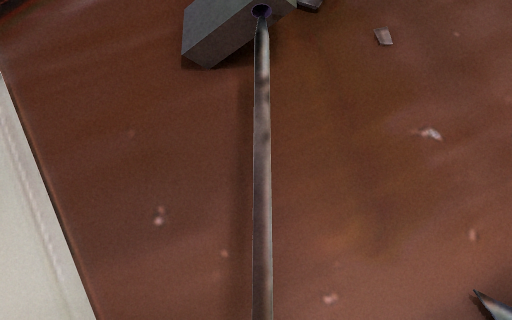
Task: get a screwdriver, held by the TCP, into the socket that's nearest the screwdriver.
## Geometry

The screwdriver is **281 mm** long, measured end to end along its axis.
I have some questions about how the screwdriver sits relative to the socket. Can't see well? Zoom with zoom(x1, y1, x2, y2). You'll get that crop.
zoom(220, 0, 330, 110)
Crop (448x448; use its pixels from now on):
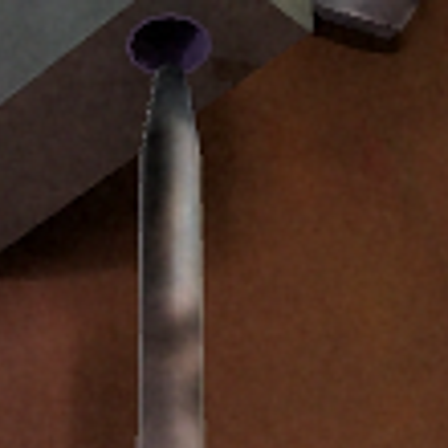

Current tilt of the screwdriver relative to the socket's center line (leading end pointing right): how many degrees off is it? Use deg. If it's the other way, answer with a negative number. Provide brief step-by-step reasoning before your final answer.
Leading end at (170, 74)
30 mm back along its center line: (177, 287)
If it were straight, that would be at (176, 305)
The difference has a component of 1.7 px right
At about 10.34 px/mm, that's 1.7 / 10.34 = 0.2 mm
Its back end leans asin(0.2 / 30) = 0° that way
=> 0

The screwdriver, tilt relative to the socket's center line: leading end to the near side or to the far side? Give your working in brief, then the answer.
If it were straight, the screwdriver would be seen about 46° from end-on
It's seen about 41° from end-on
Its back end leans 46 - 41 = 5° to the near side, so its leading end points to the far side
=> Far side

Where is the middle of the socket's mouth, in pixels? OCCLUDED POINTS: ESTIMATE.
(168, 45)

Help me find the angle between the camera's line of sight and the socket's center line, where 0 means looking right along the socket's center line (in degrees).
45°

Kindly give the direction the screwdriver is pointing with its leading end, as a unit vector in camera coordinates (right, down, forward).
[-0.02, -0.84, 0.55]

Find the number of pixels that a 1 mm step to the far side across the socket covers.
7.0

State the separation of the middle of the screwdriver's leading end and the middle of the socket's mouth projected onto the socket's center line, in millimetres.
3.7 mm

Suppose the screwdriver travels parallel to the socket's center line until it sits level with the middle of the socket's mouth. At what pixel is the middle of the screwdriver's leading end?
(169, 48)
